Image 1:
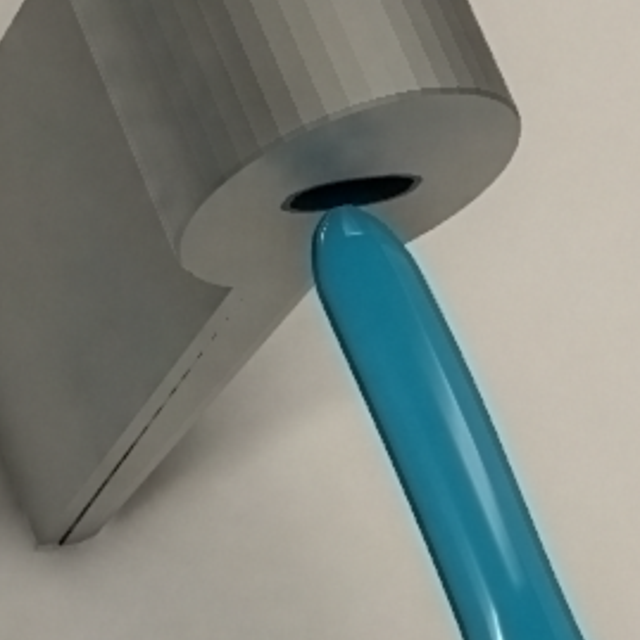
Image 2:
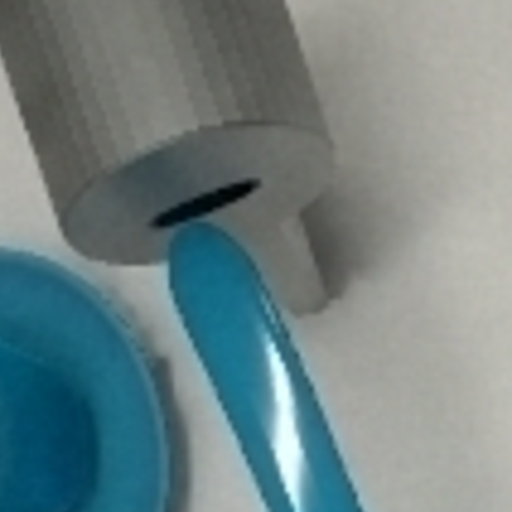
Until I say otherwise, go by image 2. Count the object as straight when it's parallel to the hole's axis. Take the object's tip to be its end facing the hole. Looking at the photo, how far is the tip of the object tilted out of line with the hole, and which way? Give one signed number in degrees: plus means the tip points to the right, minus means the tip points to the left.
-5°

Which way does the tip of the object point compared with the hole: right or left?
Left

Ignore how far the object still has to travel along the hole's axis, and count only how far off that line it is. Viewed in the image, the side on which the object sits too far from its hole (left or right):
Left

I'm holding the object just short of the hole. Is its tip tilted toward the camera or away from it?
Toward the camera.

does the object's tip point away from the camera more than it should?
no
